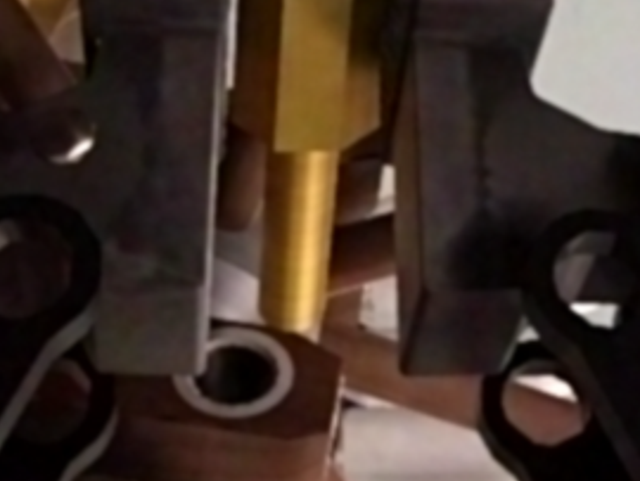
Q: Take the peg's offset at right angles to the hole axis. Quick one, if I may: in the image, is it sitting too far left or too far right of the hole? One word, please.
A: right
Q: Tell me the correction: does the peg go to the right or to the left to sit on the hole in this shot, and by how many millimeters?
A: To the left, 4 millimeters
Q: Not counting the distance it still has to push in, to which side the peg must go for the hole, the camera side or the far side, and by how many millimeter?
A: To the camera side, 2 mm.
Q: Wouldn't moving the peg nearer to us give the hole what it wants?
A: Yes
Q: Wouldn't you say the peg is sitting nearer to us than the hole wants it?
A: No
